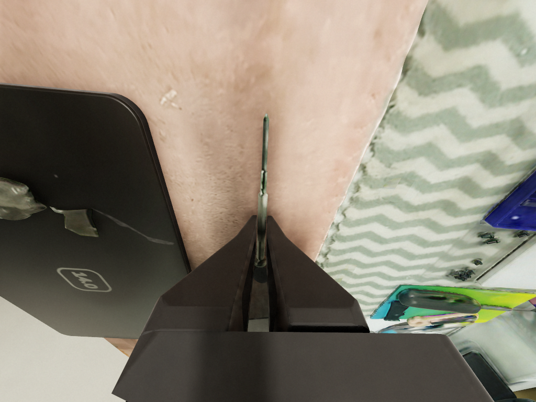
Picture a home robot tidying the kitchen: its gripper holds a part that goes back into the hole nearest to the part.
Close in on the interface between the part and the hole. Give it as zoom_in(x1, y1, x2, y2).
zoom_in(200, 190, 300, 290)
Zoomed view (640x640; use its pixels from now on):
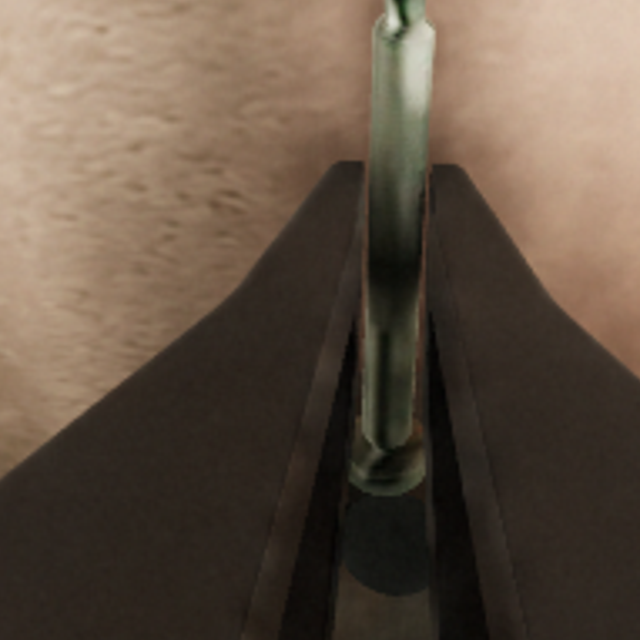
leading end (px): [385, 465]
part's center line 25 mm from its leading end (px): [392, 307]
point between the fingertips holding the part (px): [395, 209]
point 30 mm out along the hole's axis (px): [446, 375]
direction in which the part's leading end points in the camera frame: [-0.05, 0.86, 0.52]
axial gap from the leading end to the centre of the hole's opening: 2.4 mm
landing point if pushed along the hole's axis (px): [381, 477]
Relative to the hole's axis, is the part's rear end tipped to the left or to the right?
left
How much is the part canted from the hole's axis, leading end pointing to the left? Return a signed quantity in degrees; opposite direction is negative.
-9
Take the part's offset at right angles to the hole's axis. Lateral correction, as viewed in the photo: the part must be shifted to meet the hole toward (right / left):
Right
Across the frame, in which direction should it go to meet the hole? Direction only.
right
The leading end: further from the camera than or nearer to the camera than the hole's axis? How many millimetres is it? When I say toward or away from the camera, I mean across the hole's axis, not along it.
7.6 mm further
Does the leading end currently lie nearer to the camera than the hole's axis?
no
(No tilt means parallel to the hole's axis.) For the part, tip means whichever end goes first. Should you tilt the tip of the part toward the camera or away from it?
away
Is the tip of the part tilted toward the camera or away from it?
toward
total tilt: 10°
